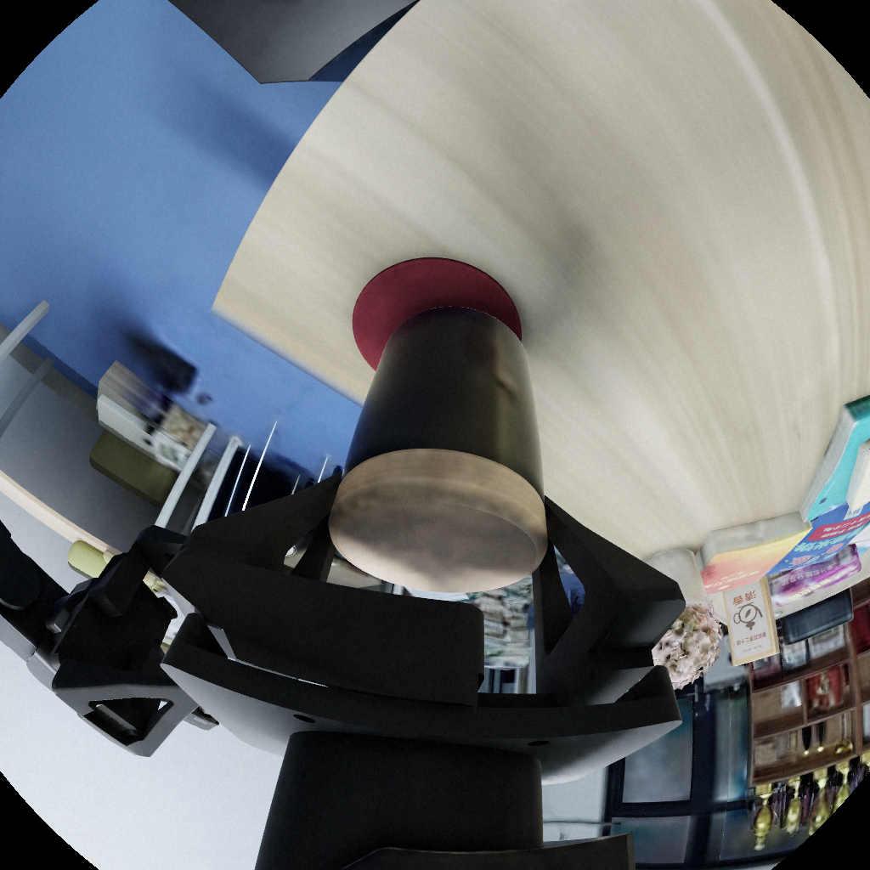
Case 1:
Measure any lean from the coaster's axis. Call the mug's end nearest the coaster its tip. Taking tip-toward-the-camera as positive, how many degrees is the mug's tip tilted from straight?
-5 degrees
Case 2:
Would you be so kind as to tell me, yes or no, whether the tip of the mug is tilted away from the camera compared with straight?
Yes
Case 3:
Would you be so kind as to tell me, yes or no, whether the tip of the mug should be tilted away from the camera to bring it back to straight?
No
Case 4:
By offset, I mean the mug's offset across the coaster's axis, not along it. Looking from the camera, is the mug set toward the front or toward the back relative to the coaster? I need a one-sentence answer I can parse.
It is set toward the back.
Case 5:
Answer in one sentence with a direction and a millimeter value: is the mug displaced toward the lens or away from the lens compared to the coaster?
It is displaced 10 mm away from the lens.
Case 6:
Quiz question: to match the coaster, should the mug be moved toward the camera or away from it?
Toward it
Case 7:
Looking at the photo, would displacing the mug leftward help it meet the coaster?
Yes
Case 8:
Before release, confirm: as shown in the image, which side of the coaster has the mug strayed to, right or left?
Right
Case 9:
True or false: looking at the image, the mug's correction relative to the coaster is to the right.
False
